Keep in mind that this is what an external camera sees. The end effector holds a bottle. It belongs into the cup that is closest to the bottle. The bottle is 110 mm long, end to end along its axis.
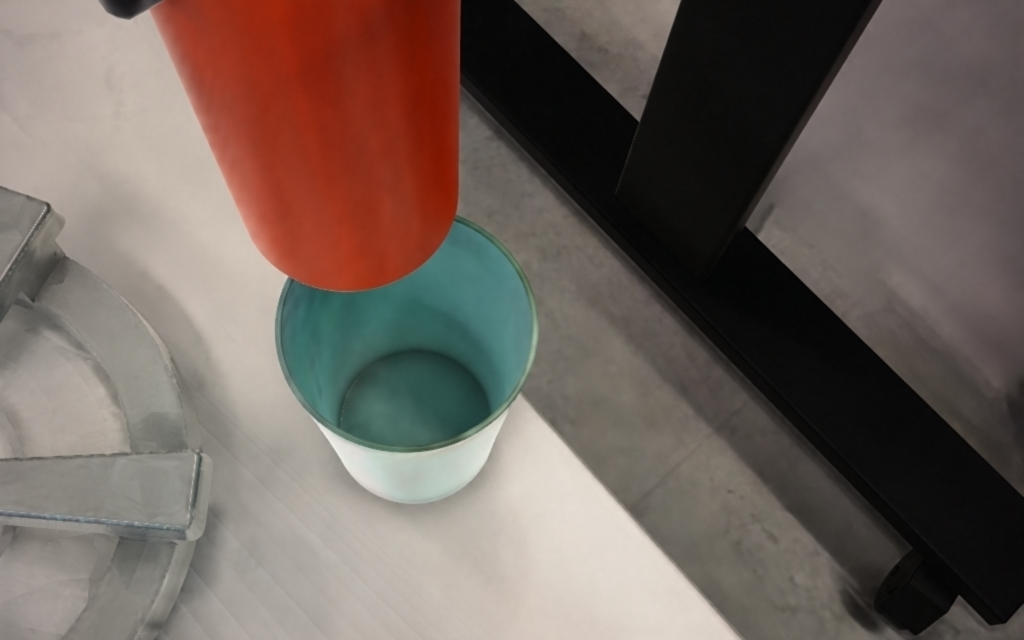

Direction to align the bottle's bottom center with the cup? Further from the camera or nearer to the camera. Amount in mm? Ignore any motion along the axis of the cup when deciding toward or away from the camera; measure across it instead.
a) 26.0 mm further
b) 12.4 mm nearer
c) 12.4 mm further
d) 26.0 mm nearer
b

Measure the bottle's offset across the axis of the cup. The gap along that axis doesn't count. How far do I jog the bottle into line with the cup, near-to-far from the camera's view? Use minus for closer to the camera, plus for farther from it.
-12.4 mm

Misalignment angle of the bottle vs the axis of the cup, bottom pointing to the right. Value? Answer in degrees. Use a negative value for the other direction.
1.2

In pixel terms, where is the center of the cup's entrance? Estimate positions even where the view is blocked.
[407, 323]

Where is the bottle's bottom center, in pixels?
[351, 195]

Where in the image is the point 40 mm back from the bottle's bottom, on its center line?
[319, 39]

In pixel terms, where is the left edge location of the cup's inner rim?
[280, 338]

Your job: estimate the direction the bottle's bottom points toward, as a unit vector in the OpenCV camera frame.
[-0.05, 0.36, 0.93]

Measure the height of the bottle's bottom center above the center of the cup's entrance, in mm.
26.7 mm

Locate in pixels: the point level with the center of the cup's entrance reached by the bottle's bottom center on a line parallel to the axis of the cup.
[362, 265]
